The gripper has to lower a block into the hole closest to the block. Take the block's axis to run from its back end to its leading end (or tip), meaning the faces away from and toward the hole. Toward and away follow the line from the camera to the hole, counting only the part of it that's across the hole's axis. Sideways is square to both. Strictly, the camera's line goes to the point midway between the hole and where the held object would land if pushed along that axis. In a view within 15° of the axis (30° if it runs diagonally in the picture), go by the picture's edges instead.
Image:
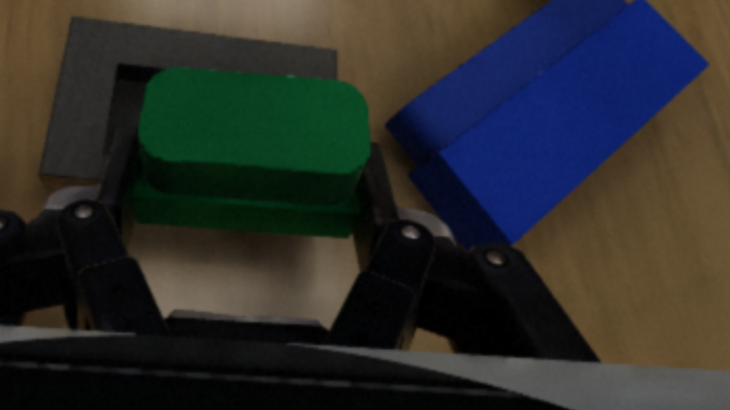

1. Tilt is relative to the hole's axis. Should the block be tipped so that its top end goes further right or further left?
right
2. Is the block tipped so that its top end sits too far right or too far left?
left
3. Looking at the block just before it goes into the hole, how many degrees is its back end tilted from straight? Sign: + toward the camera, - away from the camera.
-7°
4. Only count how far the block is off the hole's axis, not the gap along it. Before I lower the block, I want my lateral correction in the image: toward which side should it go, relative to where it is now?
The left.
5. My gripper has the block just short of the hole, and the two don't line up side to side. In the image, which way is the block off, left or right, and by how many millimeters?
Right, 19.0 mm
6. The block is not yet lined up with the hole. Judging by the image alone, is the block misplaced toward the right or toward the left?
Toward the right
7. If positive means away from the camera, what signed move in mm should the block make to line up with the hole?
+16.0 mm
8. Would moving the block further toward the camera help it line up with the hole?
No
